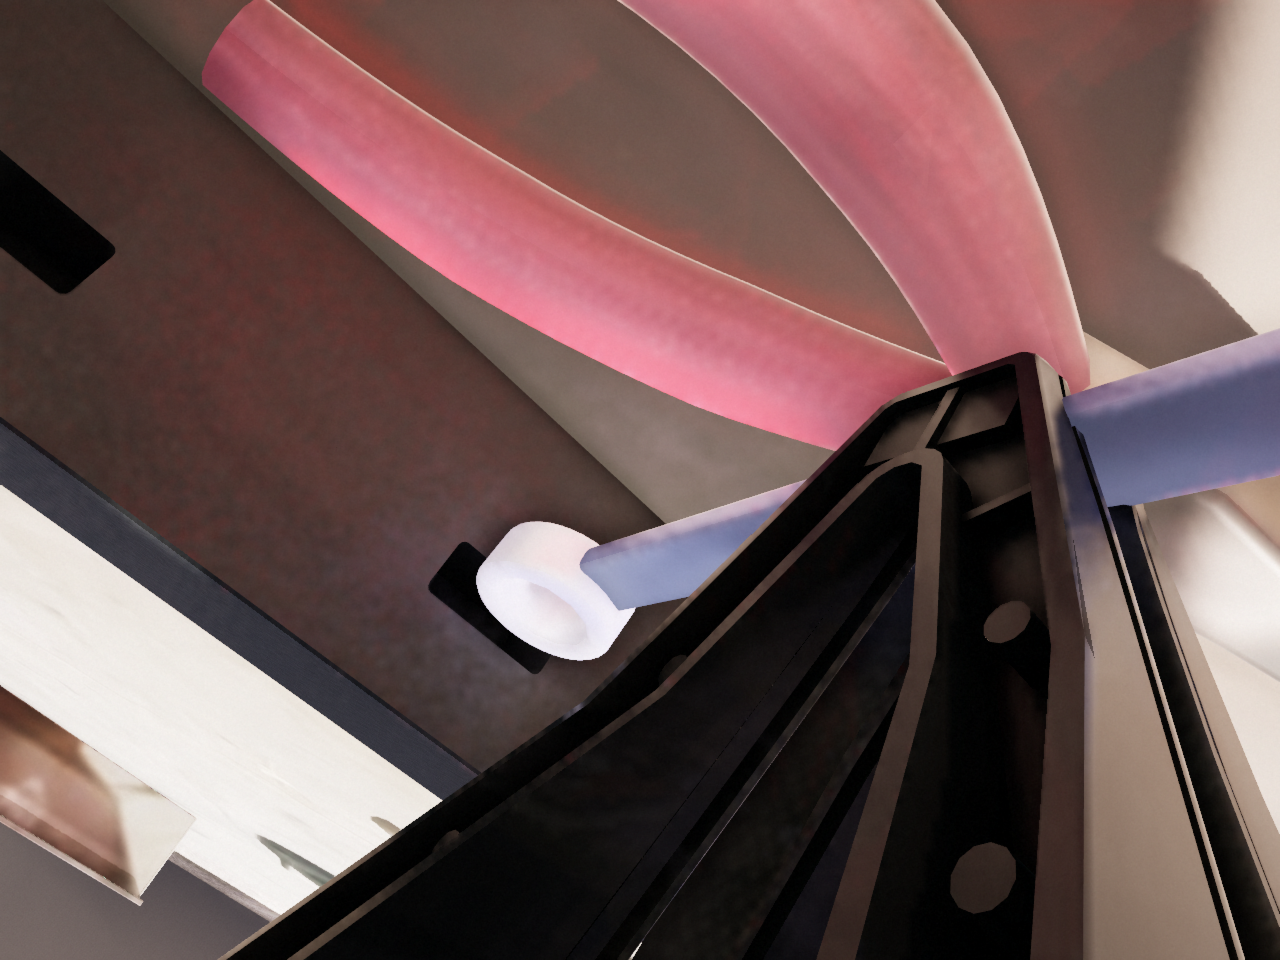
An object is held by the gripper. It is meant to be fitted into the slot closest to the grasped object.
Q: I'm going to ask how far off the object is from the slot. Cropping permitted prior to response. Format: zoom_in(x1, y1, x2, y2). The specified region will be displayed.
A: zoom_in(400, 470, 810, 880)
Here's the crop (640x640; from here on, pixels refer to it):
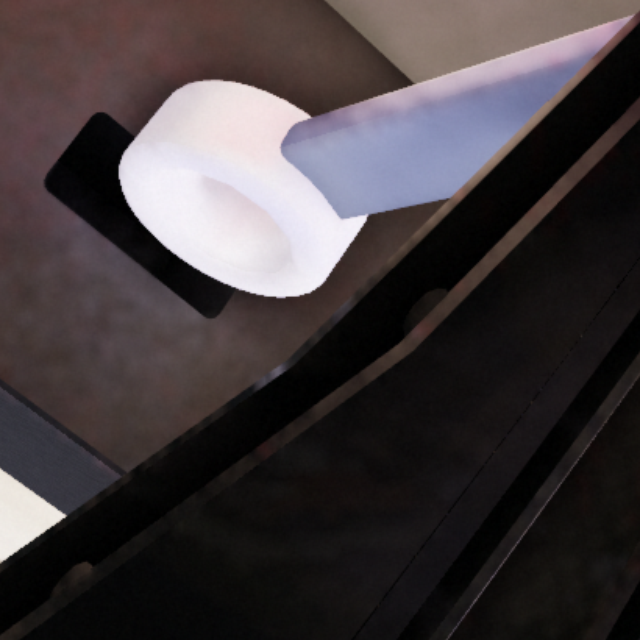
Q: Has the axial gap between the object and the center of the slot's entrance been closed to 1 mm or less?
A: No
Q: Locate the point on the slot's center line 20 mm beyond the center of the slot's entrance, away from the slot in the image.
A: (291, 198)
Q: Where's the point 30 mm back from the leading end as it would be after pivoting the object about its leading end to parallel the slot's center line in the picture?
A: (407, 177)
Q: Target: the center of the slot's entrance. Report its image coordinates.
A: (156, 216)
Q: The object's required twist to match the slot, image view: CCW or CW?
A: CCW
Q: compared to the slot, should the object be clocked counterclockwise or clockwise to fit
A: counterclockwise
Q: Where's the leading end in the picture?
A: (179, 209)
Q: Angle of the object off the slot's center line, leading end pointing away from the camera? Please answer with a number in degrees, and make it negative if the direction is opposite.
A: -4
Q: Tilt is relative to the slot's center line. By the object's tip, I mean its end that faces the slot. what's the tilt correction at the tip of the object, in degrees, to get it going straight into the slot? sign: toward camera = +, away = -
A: -4°
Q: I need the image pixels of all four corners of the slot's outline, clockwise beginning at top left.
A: (96, 104), (263, 245), (215, 325), (40, 185)
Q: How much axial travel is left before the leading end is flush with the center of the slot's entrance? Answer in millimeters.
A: 3.8 mm
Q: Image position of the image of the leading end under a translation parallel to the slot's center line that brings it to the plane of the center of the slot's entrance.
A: (156, 212)
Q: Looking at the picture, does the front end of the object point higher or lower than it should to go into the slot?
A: lower
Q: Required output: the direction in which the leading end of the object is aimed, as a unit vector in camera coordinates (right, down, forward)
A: [-0.62, 0.23, 0.75]
